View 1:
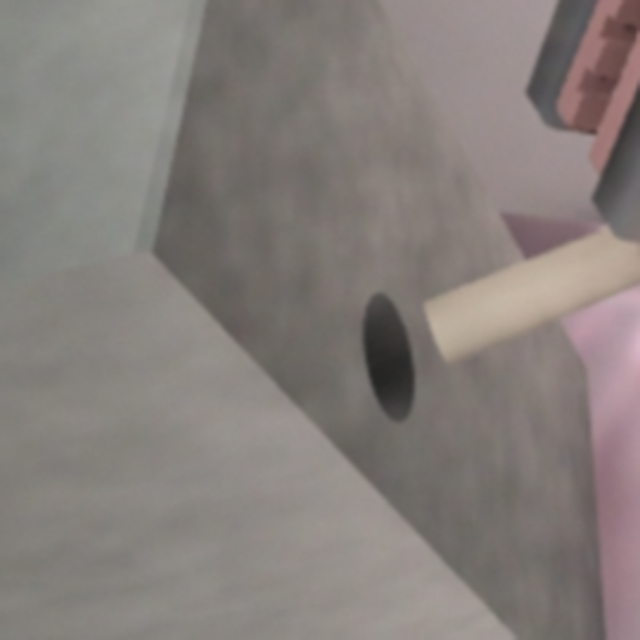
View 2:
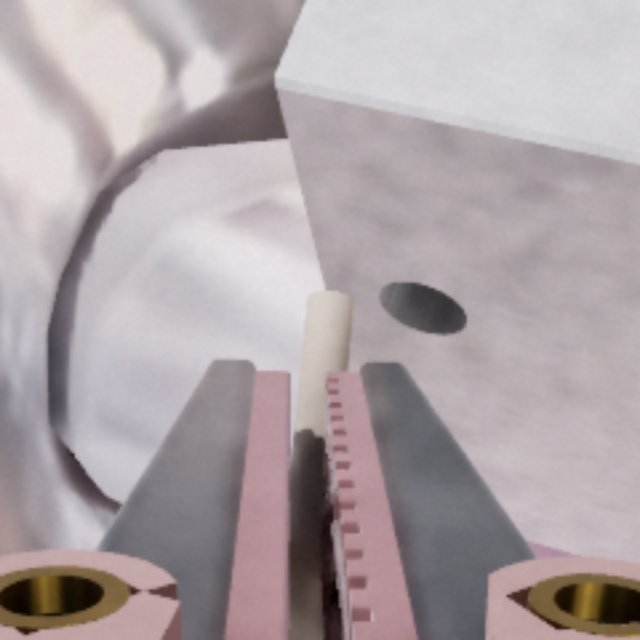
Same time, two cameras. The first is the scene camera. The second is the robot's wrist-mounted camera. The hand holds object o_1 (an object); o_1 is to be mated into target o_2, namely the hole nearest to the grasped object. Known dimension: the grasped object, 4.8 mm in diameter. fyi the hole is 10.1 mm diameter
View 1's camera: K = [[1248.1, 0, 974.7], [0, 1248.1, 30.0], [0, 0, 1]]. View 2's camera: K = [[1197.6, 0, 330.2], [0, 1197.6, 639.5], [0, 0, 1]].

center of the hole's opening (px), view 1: (389, 357)
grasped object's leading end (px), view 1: (437, 334)
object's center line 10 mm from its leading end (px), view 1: (579, 274)
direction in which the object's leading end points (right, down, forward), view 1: [-0.87, 0.35, -0.35]
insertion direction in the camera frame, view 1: [-0.96, 0.23, -0.15]
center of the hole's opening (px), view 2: (422, 309)
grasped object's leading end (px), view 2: (330, 302)
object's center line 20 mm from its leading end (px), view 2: (312, 490)
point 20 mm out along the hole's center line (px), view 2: (363, 471)
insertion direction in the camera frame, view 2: [0.33, -0.92, 0.21]
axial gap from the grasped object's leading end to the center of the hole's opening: 8 mm
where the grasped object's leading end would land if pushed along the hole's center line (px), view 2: (354, 239)
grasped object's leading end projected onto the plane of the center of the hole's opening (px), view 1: (324, 363)
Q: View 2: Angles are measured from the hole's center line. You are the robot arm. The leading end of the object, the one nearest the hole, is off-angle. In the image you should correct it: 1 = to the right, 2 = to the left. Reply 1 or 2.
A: 1
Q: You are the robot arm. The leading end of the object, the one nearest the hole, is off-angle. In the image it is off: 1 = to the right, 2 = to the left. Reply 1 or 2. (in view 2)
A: 2
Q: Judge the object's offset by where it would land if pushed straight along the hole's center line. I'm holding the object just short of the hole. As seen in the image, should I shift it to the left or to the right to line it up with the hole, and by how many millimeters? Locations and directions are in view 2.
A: To the right, 9 mm
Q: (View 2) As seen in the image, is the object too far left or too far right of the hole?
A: Too far left
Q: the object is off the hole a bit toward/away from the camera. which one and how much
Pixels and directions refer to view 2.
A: toward, 8 mm
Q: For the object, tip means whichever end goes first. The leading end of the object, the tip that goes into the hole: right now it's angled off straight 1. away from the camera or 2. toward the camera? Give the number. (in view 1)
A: 2
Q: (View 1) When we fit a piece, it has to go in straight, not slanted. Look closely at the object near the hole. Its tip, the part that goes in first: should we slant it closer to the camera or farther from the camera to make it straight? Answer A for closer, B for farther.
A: B
